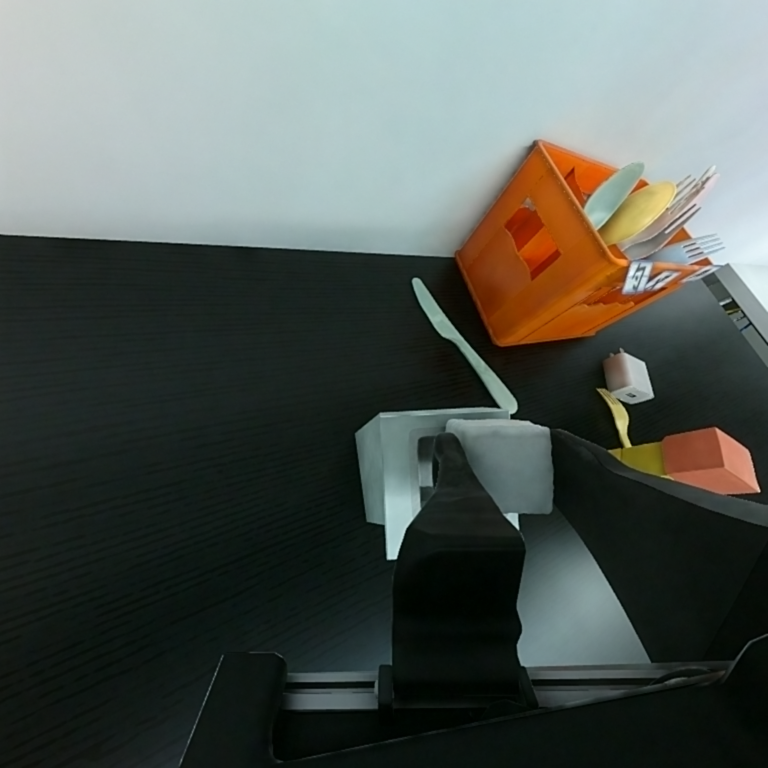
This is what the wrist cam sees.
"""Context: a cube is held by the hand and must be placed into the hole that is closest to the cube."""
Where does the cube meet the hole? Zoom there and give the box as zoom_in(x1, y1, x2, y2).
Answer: zoom_in(380, 320, 630, 570)
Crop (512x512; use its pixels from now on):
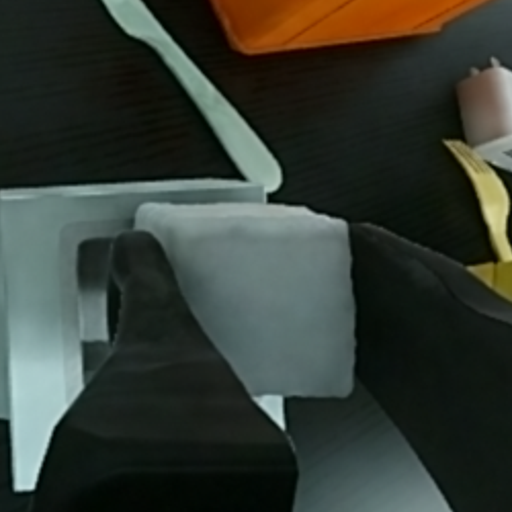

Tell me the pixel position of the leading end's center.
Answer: (206, 276)

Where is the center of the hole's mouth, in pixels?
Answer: (160, 314)

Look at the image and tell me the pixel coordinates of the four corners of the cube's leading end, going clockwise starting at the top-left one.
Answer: (131, 201), (281, 203), (284, 352), (132, 350)

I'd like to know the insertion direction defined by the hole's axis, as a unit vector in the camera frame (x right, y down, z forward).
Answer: [-0.01, 0.06, 1.00]

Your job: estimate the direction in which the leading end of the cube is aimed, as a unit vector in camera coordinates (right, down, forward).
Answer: [0.01, 0.07, 1.00]

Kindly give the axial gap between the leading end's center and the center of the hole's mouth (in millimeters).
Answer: 2 mm

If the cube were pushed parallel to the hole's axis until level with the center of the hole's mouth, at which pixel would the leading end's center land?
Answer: (203, 274)

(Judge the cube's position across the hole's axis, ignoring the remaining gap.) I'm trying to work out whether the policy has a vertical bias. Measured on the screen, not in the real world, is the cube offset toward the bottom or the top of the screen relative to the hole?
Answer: Top

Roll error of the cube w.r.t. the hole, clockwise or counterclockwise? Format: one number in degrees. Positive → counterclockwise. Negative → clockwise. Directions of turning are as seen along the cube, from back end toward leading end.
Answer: -3

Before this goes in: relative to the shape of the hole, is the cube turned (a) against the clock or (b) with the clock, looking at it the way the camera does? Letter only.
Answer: b

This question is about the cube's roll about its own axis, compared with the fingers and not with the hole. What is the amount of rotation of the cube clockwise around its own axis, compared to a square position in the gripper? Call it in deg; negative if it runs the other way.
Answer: +1

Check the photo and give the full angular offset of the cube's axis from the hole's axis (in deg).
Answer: 1°
